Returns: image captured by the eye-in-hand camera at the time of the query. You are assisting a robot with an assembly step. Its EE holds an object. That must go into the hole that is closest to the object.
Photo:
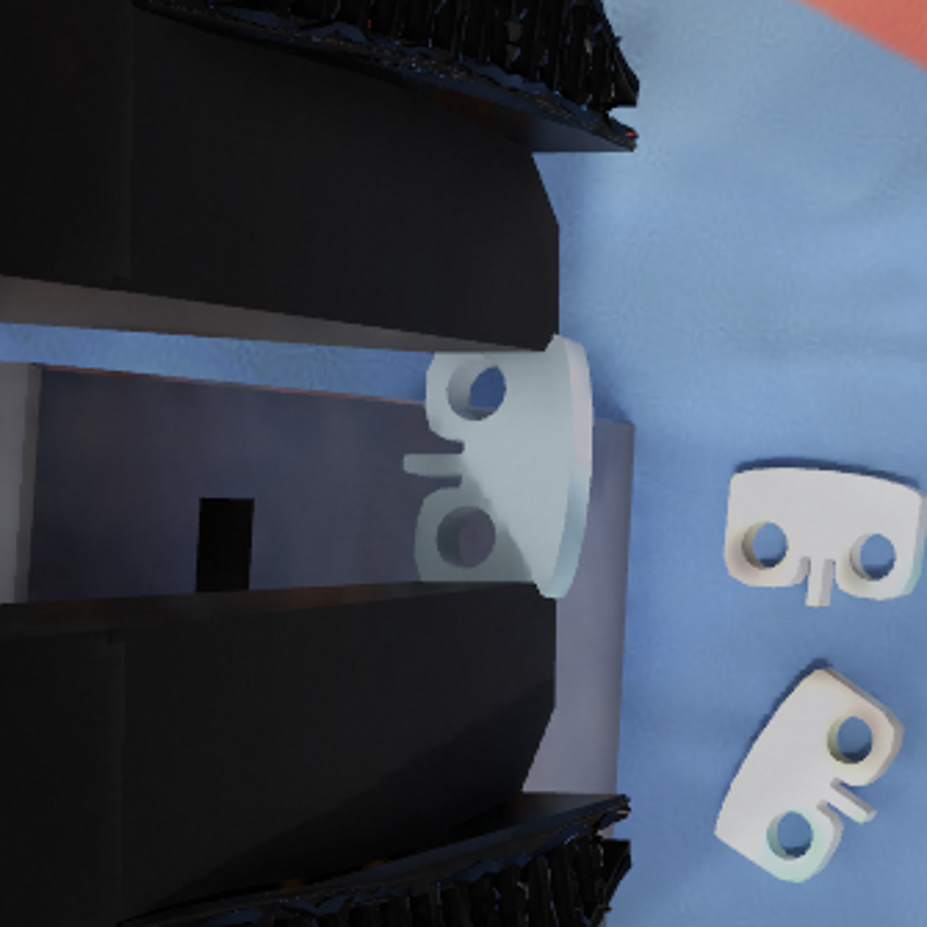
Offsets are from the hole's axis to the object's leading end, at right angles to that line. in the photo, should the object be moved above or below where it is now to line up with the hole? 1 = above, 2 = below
2

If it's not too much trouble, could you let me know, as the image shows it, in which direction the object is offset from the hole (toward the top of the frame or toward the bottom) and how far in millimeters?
Toward the top of the frame, 13.6 mm

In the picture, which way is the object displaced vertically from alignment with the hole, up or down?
Up

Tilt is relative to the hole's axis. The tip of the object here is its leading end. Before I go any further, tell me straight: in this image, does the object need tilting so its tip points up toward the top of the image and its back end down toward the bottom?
Yes

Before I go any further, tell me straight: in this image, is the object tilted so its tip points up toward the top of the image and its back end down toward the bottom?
No

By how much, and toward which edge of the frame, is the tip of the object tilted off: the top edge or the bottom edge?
2° toward the bottom edge

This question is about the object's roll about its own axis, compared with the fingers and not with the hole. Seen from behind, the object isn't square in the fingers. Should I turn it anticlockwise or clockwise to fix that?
anticlockwise

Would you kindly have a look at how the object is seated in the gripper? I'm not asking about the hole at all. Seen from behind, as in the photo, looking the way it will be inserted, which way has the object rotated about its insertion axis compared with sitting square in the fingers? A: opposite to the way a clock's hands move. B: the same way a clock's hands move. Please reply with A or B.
B

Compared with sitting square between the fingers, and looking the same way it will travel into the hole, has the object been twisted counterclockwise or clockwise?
clockwise

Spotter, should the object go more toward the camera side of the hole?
Yes

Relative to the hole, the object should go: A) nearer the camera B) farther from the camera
A

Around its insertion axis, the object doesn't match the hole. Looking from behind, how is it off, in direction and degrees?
Clockwise by 6°

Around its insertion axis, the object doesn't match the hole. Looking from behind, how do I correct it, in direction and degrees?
Counter-clockwise by 6°

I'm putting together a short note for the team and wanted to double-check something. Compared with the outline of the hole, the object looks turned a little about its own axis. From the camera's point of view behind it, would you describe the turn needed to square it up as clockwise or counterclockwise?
Counterclockwise
